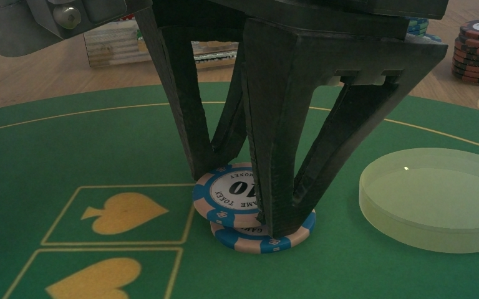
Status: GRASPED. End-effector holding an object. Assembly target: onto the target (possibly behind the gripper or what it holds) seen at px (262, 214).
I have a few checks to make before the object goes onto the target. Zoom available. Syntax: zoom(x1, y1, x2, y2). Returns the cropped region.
zoom(150, 79, 370, 299)
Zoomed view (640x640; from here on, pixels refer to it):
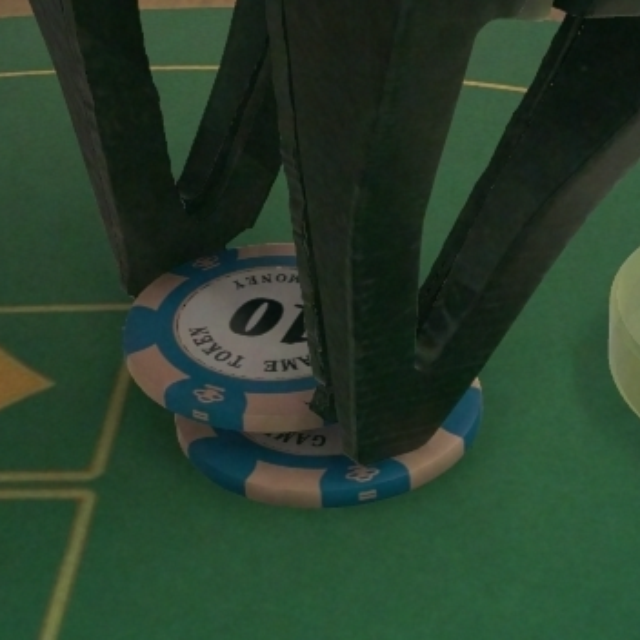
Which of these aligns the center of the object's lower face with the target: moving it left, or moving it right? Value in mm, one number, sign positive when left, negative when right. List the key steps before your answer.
Bottom at [275, 340], target at [327, 393]
Gap along the axis ≈ 5.3 mm
Pushed straight on, it lands at [278, 374]
Its miss has a component of 47.4 px left
Scale that way ≈ 7.63 px/mm
Offset = 47.4 / 7.63 = 6.2 mm
Answer: -6.2
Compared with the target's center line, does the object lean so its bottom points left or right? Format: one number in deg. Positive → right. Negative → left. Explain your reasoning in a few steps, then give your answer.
Bottom at [275, 340]
10 mm back along its center line: [272, 276]
If it were straight, that would be at [270, 274]
The difference has a component of 2.7 px right
At about 7.8 px/mm, that's 2.7 / 7.8 = 0.3 mm
Its top leans asin(0.3 / 10) = 2° that way, so its bottom points left
Answer: -2
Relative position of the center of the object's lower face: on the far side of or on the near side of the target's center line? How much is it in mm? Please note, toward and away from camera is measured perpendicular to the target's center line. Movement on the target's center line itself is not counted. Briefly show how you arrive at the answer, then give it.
Bottom at [275, 340], target at [327, 393]
Gap along the axis ≈ 5.3 mm
Pushed straight on, it lands at [278, 374]
Its miss has a component of 22.3 px to the far side
Scale that way ≈ 4.21 px/mm
Offset = 22.3 / 4.21 = 5.3 mm
Answer: Far side, 5.3 mm
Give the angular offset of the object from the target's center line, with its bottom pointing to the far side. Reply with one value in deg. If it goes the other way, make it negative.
3
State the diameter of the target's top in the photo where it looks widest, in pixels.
307 px
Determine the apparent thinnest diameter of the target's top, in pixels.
172 px
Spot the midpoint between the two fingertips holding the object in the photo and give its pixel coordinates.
[266, 353]
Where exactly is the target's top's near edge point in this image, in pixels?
[337, 486]
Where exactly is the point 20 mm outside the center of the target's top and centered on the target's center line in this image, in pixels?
[318, 258]
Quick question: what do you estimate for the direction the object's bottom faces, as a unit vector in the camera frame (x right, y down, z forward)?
[0.04, 0.86, 0.50]
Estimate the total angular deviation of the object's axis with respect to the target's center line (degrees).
4°
